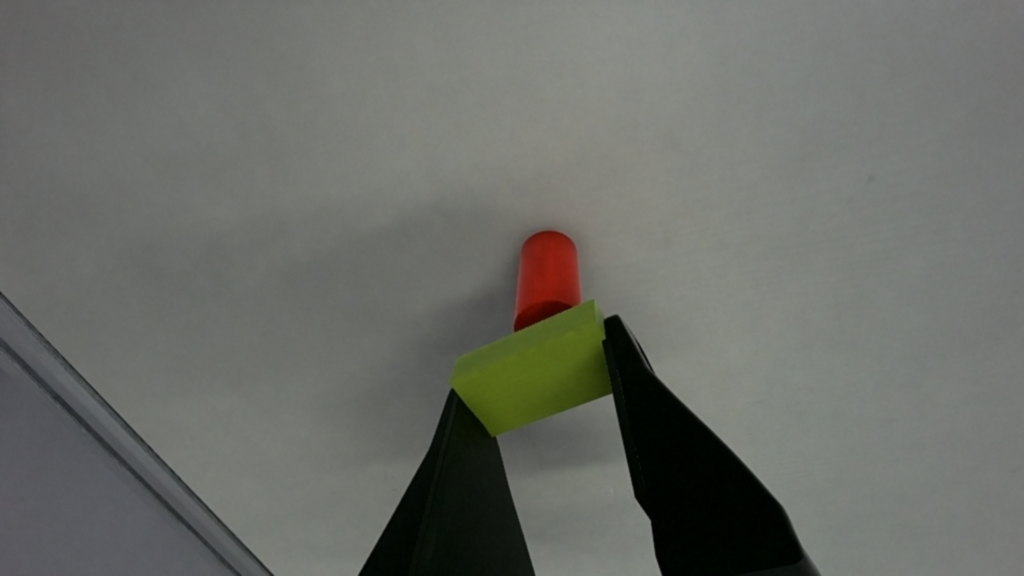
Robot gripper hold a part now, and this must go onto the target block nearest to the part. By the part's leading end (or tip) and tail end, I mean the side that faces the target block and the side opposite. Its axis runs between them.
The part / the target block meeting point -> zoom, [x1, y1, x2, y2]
[410, 230, 690, 510]
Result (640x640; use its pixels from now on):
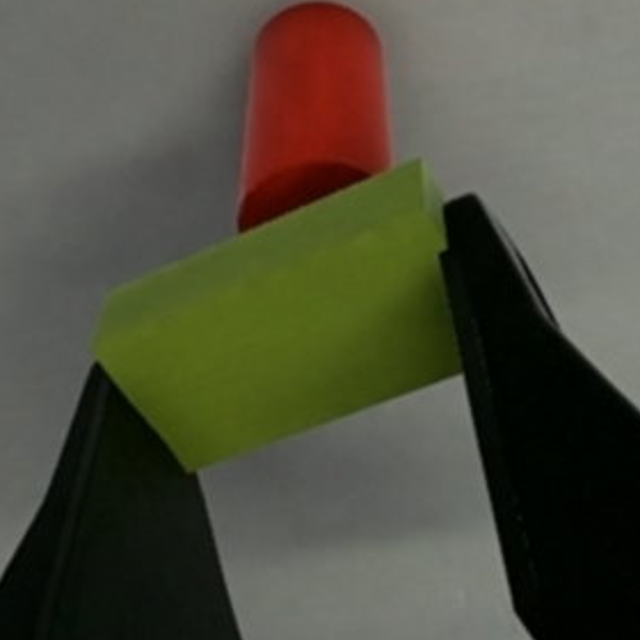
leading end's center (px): (301, 293)
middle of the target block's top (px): (317, 226)
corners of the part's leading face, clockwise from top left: (107, 291), (420, 154), (503, 296), (198, 413)
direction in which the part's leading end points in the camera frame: [0.11, -0.48, 0.87]
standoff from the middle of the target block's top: 15.8 mm
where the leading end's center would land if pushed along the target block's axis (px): (302, 224)
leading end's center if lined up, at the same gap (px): (317, 296)
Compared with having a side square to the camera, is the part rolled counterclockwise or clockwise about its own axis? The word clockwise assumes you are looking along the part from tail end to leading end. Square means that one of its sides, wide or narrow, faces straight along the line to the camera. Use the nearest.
counterclockwise
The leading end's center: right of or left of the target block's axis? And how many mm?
left, 2.3 mm
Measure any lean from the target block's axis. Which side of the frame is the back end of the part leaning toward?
Left
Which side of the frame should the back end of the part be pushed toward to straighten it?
Right
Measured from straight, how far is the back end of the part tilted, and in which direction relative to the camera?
5°, toward the camera
